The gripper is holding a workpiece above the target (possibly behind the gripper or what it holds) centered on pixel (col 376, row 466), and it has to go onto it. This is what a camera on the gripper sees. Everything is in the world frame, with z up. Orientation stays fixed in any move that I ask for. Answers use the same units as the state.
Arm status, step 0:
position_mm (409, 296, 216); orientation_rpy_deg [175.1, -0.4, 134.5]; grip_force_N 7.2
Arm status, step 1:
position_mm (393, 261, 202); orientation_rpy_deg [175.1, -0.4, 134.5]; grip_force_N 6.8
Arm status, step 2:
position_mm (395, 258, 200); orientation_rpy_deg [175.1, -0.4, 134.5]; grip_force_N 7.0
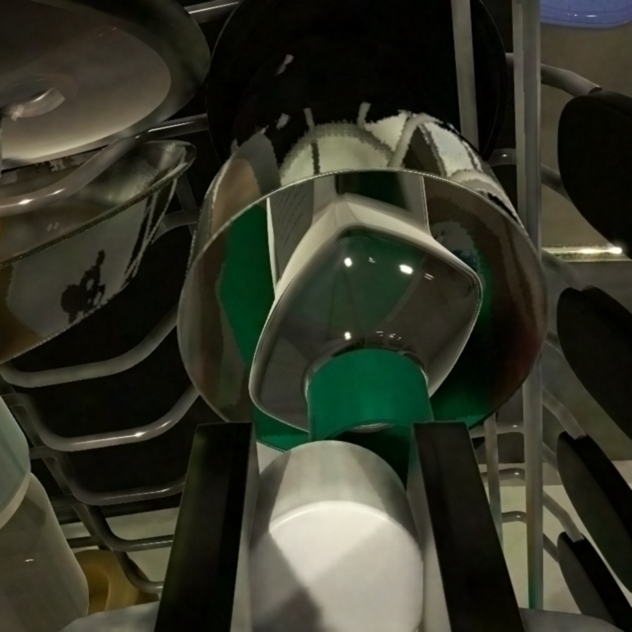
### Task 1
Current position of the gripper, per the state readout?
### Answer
(395, 258, 200)
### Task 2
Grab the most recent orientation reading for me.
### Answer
[175.1, -0.4, 134.5]
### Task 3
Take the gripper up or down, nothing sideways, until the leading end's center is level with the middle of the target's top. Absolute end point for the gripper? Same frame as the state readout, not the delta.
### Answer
(395, 258, 191)
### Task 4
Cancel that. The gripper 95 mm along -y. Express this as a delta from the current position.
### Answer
(0, -95, 0)
